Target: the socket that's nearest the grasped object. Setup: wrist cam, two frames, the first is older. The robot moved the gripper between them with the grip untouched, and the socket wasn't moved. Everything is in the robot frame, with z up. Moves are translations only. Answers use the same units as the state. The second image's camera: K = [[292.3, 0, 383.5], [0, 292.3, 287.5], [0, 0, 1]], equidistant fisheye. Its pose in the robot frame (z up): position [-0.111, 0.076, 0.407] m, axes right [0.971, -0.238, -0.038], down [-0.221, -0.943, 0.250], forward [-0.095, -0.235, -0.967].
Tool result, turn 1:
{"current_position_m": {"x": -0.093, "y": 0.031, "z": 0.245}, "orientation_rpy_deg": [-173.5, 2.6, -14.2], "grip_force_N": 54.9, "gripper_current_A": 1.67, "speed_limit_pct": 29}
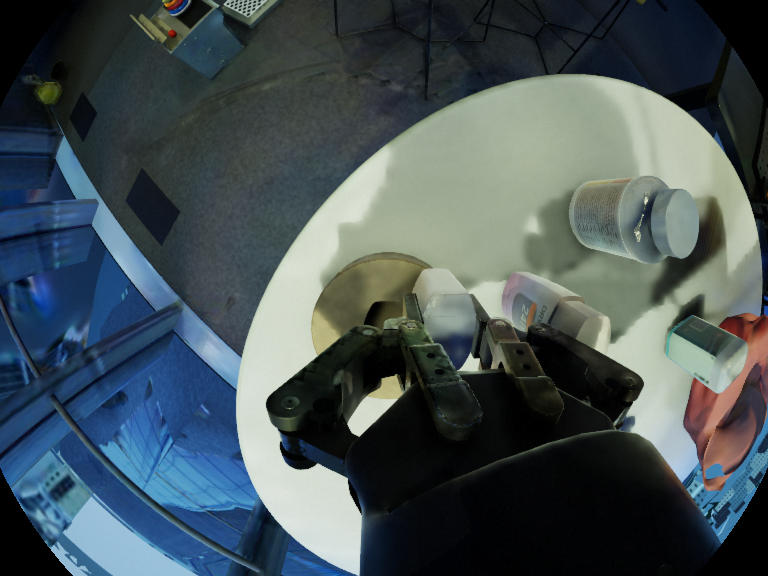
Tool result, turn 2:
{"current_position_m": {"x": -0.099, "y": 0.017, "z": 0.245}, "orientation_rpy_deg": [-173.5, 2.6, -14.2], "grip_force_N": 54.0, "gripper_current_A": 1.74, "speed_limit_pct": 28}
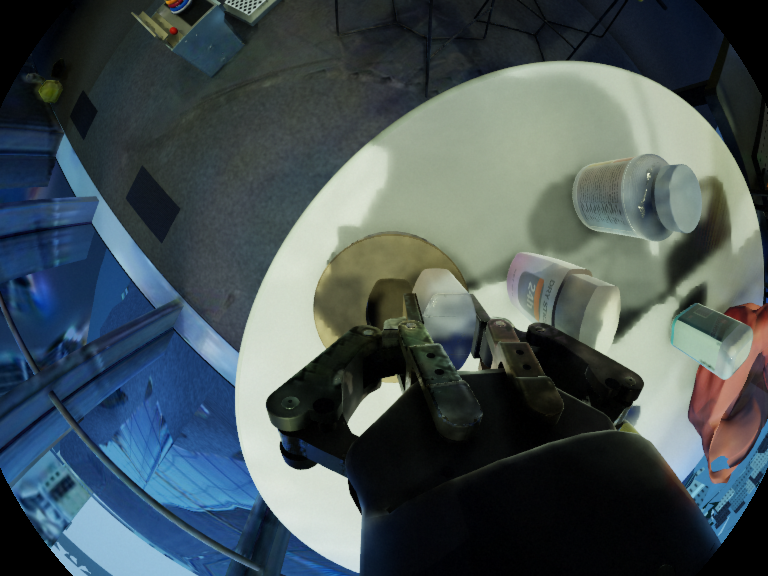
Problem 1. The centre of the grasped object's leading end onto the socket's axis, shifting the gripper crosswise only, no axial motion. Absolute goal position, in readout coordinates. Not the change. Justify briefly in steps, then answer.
Now at {"x": -0.099, "y": 0.017, "z": 0.245}
Move by {"x": -0.028, "y": -0.004, "z": 0.000}
x: -0.099 - 0.028 = -0.127
y: 0.017 - 0.004 = 0.013
z: 0.245 + 0.000 = 0.245
Answer: {"x": -0.127, "y": 0.013, "z": 0.245}
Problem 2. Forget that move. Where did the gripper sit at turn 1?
{"x": -0.093, "y": 0.031, "z": 0.245}
